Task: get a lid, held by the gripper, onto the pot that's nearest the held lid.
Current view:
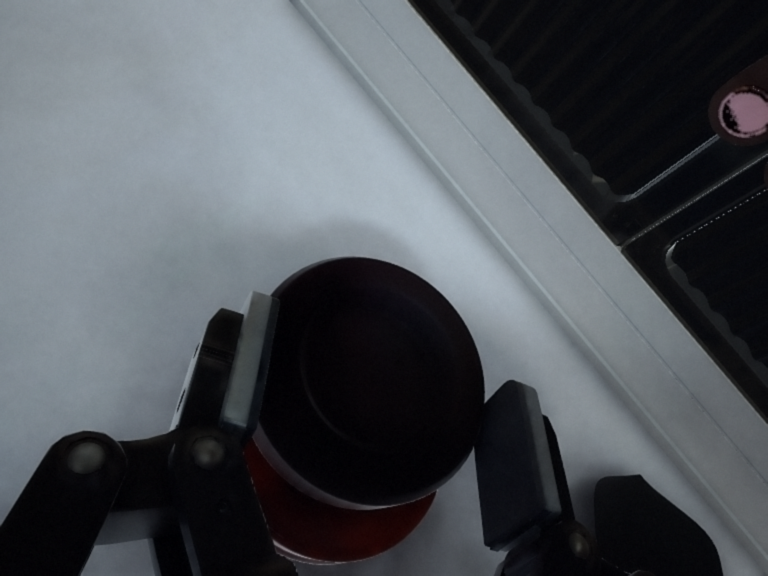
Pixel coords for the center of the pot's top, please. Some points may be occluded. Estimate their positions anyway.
(343, 431)

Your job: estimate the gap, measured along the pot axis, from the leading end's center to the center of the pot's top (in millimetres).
5.9

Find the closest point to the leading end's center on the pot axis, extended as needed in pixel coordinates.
(352, 426)

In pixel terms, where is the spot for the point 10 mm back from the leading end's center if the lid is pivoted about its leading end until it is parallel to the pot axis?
(371, 373)

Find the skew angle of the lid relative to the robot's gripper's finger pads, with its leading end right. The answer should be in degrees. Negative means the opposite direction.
0

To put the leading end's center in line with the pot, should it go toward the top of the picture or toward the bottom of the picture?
Down

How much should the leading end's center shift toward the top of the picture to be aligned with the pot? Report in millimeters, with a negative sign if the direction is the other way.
-11.8

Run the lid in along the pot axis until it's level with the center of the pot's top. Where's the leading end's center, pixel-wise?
(348, 390)

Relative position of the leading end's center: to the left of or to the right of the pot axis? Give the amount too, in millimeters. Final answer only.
1.0 mm right

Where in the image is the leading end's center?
(356, 384)

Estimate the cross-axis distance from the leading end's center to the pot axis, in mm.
11.9

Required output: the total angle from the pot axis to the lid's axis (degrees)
1
